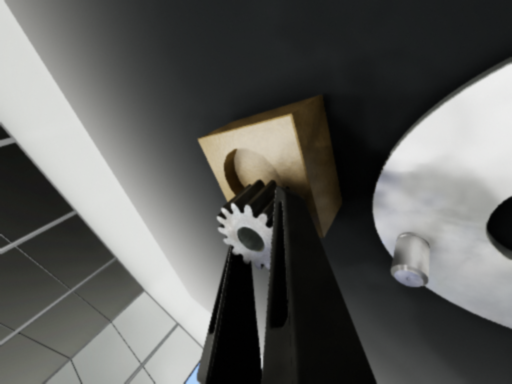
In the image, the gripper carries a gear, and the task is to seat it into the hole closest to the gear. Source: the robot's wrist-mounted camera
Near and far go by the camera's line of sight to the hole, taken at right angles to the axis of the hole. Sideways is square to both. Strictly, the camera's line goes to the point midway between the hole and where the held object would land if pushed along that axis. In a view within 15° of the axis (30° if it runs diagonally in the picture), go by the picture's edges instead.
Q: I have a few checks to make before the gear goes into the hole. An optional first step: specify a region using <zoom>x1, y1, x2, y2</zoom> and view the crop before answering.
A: <zoom>200, 90, 380, 270</zoom>
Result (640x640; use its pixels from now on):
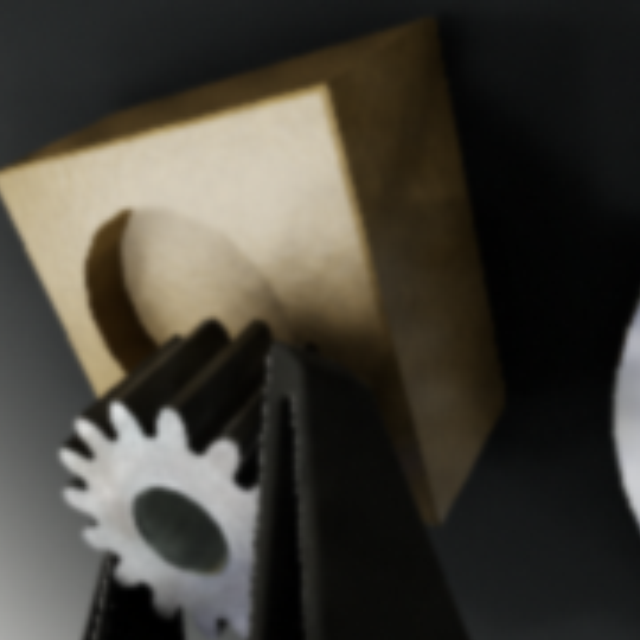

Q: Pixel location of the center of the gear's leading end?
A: (259, 432)

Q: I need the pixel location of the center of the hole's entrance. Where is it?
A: (184, 330)

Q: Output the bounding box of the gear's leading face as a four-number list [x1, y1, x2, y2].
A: [152, 316, 385, 534]

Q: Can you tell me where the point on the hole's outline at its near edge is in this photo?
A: (246, 253)

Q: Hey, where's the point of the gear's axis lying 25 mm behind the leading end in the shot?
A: (178, 532)

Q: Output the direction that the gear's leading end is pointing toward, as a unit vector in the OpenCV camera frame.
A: [0.51, -0.48, 0.72]

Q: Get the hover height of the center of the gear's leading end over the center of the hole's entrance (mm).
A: 4.4 mm

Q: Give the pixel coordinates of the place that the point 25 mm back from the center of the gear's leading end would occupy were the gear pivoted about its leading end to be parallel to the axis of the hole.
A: (167, 538)

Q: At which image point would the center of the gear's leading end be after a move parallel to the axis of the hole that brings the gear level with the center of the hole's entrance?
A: (273, 416)

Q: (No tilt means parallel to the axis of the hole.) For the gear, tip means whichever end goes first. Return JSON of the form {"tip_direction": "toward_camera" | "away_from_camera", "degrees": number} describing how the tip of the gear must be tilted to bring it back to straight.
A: {"tip_direction": "toward_camera", "degrees": 7}

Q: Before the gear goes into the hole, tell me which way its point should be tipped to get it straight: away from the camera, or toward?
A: Toward
